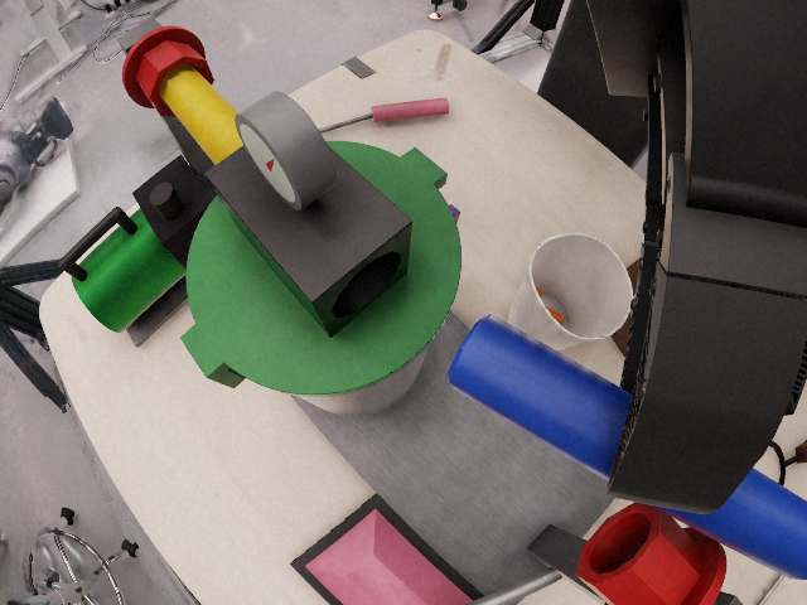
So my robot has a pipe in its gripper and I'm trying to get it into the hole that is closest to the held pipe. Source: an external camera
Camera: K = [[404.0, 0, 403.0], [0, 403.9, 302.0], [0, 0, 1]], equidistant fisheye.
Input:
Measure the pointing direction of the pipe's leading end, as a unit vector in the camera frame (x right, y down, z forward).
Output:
[-0.81, -0.47, 0.36]
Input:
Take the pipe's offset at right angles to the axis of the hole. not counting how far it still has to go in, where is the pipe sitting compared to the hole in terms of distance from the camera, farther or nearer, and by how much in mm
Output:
nearer, 9 mm
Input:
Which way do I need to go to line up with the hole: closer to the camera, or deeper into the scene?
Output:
Deeper into the scene.
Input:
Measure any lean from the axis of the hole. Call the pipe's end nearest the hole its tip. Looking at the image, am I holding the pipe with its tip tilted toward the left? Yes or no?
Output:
Yes
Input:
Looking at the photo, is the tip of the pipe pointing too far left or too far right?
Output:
It's pointing too far left.
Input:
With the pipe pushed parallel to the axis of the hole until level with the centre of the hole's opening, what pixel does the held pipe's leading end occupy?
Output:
(379, 260)
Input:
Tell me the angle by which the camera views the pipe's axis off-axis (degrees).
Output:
80
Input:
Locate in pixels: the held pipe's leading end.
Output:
(466, 348)
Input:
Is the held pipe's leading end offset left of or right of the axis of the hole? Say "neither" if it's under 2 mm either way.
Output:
Right
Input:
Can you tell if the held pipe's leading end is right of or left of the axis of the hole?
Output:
Right
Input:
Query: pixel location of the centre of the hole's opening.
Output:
(367, 285)
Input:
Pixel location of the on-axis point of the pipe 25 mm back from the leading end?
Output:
(542, 393)
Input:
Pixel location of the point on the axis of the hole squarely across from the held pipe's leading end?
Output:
(448, 368)
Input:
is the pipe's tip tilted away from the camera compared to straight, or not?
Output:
yes
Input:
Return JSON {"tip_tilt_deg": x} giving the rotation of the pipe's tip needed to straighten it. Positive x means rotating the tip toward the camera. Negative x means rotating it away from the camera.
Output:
{"tip_tilt_deg": 8}
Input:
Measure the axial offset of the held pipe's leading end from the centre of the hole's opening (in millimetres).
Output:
37
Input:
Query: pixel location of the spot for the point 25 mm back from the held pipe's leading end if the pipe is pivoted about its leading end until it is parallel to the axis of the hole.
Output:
(527, 410)
